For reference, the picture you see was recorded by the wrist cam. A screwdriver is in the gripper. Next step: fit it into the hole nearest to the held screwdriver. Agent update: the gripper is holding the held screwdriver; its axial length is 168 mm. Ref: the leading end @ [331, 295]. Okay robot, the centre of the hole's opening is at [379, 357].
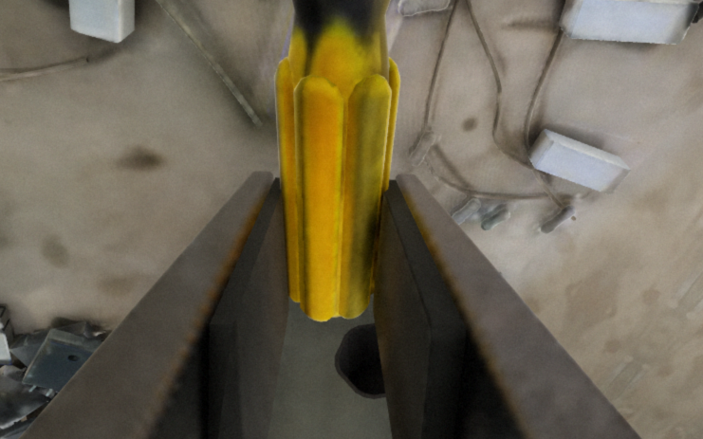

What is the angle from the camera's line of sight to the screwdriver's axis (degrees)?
43 degrees
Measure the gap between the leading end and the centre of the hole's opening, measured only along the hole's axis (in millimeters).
27.1 mm
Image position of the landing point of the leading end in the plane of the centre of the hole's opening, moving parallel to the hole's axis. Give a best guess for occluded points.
[335, 368]
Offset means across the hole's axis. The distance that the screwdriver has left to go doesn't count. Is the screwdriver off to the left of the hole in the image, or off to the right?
It's off to the left.
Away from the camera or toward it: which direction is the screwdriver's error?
Toward the camera.
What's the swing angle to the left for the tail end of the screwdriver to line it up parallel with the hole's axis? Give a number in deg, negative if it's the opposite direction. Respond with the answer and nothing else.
3
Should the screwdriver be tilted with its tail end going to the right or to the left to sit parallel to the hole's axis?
left
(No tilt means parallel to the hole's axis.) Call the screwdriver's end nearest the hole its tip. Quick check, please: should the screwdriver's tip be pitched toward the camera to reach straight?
No
